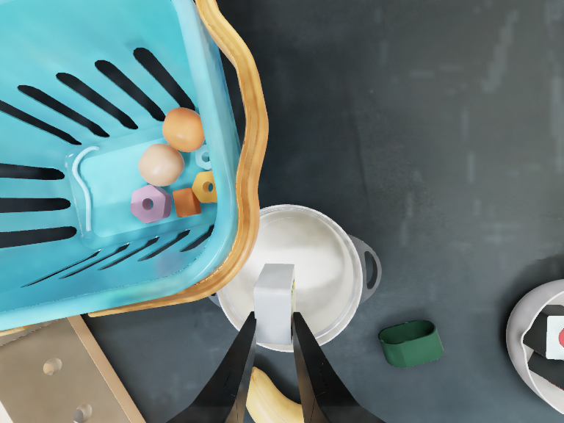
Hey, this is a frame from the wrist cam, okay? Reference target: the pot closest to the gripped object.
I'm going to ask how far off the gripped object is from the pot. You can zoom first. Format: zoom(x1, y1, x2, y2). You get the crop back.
zoom(170, 110, 420, 360)
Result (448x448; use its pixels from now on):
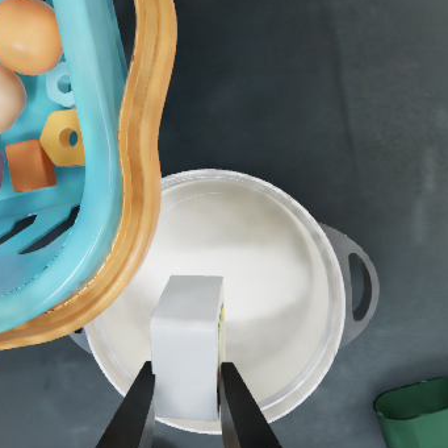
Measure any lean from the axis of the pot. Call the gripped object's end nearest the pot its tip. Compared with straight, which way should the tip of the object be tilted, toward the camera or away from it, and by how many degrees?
Away from the camera, 11°
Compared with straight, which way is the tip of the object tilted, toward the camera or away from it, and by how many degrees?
Toward the camera, 11°
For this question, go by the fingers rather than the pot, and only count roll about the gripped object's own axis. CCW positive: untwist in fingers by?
-4°
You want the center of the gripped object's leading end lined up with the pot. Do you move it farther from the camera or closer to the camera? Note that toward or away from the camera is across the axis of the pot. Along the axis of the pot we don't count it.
Closer
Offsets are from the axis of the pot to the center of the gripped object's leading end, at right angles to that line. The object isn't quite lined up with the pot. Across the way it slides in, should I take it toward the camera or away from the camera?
toward
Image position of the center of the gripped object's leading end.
[198, 315]
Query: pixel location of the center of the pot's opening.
[209, 302]
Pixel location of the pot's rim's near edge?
[241, 176]
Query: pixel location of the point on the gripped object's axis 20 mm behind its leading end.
[191, 344]
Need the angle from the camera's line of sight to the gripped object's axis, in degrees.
31
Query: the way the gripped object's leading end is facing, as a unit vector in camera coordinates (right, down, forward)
[0.13, -0.21, 0.97]
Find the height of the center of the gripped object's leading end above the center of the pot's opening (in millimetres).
9.8
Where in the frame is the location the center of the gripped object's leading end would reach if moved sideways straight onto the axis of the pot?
[207, 309]
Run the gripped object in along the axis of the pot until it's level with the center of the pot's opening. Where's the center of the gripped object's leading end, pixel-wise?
[201, 307]
